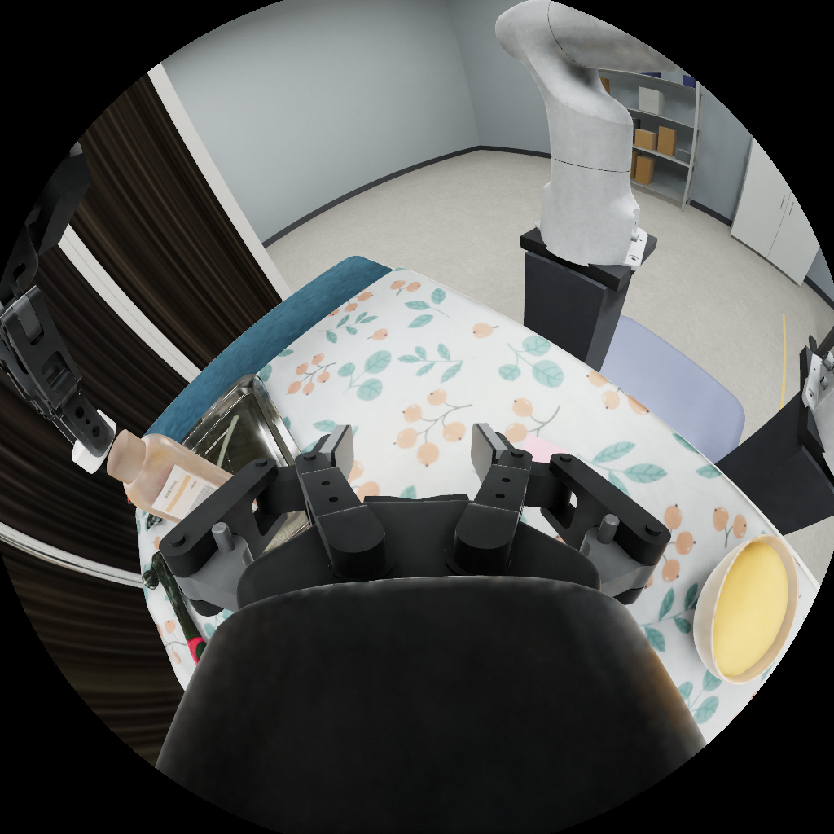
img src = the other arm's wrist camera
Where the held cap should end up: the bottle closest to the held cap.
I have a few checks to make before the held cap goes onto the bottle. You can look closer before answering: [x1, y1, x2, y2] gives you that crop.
[60, 390, 170, 500]
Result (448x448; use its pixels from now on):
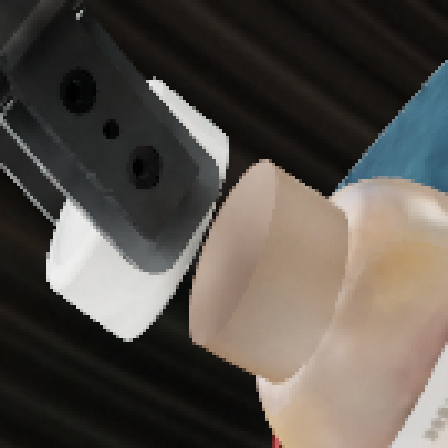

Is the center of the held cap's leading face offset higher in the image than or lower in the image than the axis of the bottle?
lower

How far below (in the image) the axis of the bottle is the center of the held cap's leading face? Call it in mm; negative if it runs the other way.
3

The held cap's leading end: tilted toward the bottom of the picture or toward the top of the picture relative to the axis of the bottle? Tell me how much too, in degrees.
4.5° down

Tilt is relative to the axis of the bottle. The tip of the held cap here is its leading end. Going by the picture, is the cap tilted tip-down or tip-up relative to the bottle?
tip-down

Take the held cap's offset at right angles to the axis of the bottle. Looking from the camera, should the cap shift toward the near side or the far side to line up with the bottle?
Far side

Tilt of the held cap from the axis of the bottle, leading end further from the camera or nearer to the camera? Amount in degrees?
0.1° further

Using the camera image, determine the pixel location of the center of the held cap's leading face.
(170, 234)

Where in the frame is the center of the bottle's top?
(229, 250)

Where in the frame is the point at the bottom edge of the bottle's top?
(194, 343)

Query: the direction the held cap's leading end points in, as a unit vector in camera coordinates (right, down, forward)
[0.21, 0.56, 0.80]

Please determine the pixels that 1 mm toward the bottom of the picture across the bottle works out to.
5.3

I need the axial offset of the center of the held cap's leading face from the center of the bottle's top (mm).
14

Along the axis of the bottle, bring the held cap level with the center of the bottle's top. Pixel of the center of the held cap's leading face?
(231, 270)
